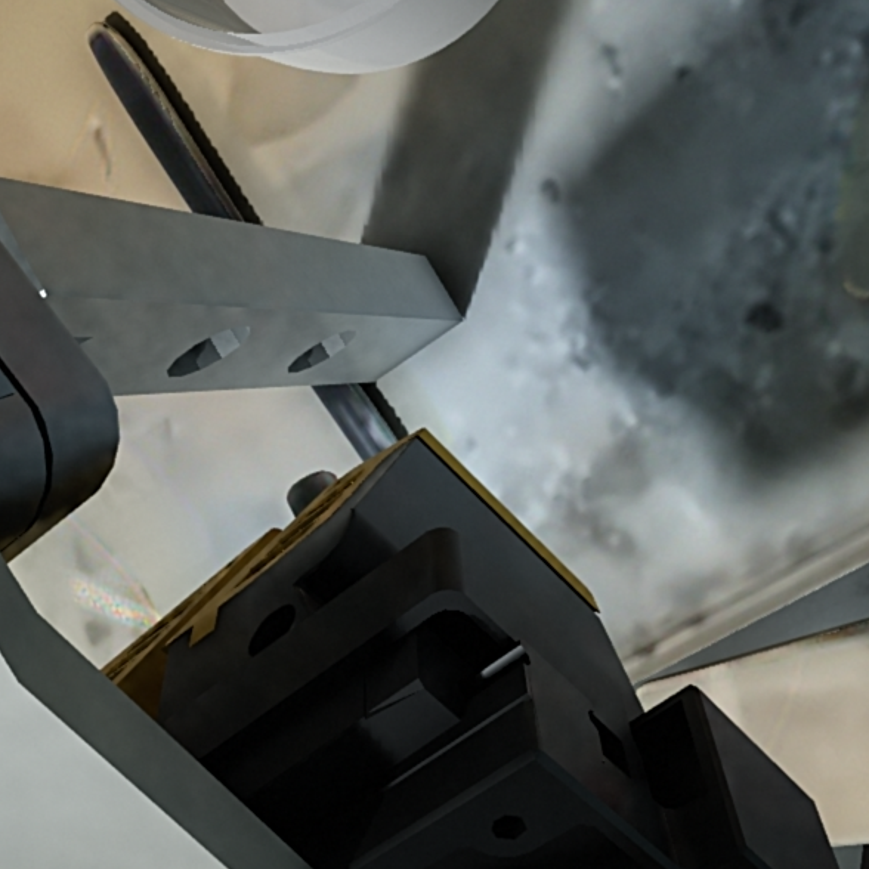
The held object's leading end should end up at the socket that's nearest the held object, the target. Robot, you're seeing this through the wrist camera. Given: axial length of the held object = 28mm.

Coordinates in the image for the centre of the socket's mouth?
(208, 352)
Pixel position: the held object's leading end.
(308, 483)
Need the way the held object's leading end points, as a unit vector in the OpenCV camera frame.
[-0.48, -0.82, 0.33]
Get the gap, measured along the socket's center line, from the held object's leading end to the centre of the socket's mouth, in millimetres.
25 mm
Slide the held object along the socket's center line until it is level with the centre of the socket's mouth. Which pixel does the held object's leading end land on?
(226, 341)
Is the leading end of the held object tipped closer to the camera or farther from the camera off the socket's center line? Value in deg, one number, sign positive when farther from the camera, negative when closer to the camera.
11
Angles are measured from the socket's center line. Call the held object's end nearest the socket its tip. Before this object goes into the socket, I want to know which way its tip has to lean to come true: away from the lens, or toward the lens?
Toward the lens
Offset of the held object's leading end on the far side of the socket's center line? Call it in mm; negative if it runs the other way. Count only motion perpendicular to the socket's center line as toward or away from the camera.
-1
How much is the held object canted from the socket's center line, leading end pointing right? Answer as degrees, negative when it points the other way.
2
